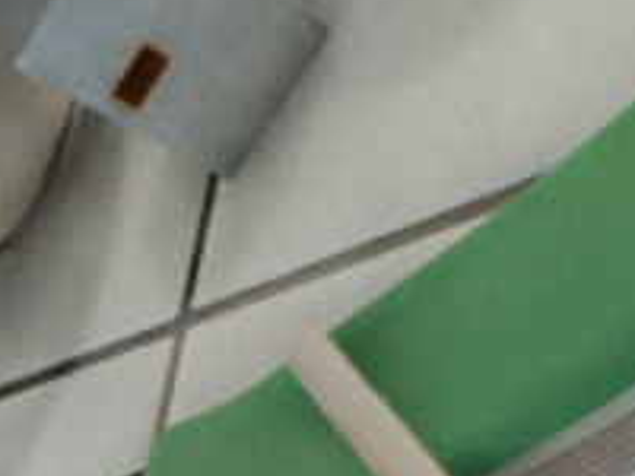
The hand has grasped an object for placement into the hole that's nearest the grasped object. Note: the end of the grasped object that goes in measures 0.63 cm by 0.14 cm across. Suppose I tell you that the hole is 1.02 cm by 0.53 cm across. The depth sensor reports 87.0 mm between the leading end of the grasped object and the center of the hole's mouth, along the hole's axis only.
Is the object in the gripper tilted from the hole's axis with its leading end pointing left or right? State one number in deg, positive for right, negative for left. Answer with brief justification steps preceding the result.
Leading end at (297, 339)
20 mm back along its center line: (369, 426)
If it were straight, that would be at (354, 426)
The difference has a component of 15.9 px right
At about 8.51 px/mm, that's 15.9 / 8.51 = 1.9 mm
Its rear end leans asin(1.9 / 20) = 5° that way, so its leading end points left
=> -5
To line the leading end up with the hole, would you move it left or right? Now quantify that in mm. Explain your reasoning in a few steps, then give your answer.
Leading end at (297, 339), hole at (140, 77)
Gap along the axis ≈ 87.0 mm
Pushed straight in, it lands at (131, 84)
Its miss has a component of 10.2 px left
Scale that way ≈ 5.94 px/mm
Offset = 10.2 / 5.94 = 1.7 mm
=> 1.7 mm right
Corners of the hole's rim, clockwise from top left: (144, 44), (170, 59), (137, 109), (111, 95)
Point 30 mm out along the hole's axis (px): (188, 147)
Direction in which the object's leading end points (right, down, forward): [-0.43, -0.48, 0.76]
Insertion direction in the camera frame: [-0.35, -0.48, 0.80]
